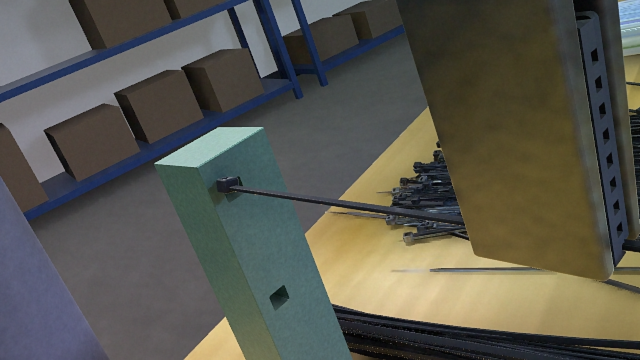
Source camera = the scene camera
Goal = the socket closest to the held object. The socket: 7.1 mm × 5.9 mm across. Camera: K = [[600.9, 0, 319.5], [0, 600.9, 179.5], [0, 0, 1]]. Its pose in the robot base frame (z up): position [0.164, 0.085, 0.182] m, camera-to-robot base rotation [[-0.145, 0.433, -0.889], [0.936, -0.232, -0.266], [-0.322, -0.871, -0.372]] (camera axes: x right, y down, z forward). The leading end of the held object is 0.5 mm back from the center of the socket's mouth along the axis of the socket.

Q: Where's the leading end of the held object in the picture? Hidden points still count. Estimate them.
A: (222, 184)
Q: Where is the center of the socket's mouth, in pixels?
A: (233, 189)
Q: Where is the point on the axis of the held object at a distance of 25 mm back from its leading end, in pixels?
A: (274, 191)
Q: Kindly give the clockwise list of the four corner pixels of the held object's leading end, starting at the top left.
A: (214, 179), (229, 176), (230, 188), (216, 192)
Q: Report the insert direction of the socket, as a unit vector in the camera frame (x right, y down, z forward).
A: [-0.68, -0.06, 0.73]
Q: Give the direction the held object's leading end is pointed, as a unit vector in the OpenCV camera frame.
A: [-0.67, -0.07, 0.74]
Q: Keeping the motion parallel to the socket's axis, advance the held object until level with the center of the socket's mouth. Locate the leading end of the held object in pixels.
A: (221, 184)
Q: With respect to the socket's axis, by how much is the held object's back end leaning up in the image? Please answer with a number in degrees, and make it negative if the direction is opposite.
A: -1
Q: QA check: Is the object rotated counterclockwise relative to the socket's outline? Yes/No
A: No
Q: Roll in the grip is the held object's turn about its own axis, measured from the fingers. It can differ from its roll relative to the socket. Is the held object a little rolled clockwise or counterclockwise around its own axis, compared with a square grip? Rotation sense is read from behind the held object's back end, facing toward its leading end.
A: Clockwise
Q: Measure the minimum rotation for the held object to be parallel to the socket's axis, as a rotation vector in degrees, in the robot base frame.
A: [0, 0, 1]
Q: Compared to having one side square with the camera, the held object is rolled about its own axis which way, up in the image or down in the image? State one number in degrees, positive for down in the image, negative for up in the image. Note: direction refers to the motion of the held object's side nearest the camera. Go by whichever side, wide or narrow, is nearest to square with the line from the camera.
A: 19
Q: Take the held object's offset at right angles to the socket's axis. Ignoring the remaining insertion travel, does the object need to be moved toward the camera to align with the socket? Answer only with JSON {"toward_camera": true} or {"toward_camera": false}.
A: {"toward_camera": false}
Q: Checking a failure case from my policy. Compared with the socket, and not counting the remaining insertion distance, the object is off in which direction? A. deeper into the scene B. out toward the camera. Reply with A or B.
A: B
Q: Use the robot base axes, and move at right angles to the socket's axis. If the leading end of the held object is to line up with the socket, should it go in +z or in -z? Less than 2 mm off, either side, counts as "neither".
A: -z
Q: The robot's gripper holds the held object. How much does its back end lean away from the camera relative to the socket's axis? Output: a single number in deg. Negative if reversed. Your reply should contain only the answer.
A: -1
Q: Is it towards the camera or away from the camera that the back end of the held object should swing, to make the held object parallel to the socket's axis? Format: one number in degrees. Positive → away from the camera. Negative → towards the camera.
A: 1
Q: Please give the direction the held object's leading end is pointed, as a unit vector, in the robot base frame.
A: [-0.59, -0.81, 0.00]
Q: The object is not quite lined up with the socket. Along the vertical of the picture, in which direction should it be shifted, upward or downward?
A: Downward
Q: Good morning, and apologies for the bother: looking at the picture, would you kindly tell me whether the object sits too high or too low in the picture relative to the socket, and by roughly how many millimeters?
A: Too high, by 1 mm
